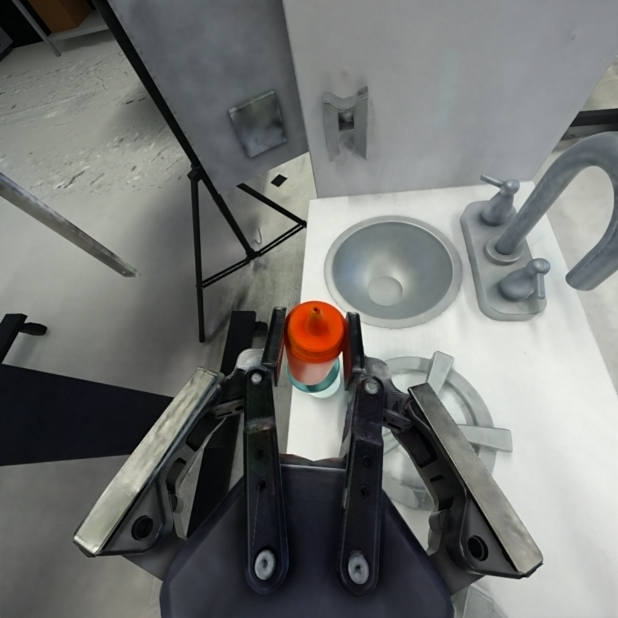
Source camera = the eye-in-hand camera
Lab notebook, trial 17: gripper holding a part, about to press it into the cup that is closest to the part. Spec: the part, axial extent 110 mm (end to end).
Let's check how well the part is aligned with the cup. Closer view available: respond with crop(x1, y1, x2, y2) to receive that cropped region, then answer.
crop(200, 240, 360, 400)
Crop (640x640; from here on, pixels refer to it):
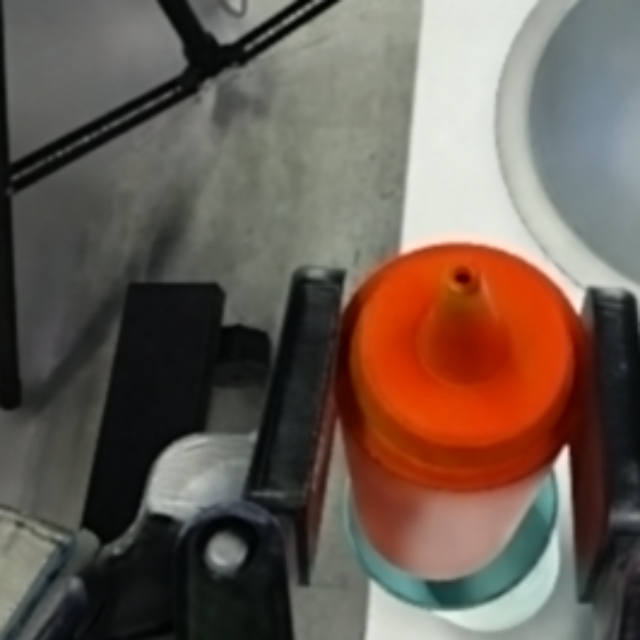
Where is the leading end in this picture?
(437, 495)
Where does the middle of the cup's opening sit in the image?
(448, 497)
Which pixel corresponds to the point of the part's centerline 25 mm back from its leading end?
(442, 466)
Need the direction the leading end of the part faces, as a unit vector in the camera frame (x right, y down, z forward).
[-0.04, 0.40, 0.92]
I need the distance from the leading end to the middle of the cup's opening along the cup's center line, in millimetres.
12
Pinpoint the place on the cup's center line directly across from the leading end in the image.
(439, 483)
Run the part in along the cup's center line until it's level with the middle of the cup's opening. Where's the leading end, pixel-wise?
(446, 508)
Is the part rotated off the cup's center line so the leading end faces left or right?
left
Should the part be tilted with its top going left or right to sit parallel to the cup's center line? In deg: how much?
12° left
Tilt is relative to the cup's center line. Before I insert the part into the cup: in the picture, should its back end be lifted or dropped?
Lifted
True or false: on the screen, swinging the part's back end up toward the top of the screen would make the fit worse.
False
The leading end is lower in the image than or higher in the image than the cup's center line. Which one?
lower
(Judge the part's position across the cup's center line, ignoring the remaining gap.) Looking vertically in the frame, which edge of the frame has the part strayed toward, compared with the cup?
The bottom edge
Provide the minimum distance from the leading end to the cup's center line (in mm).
2
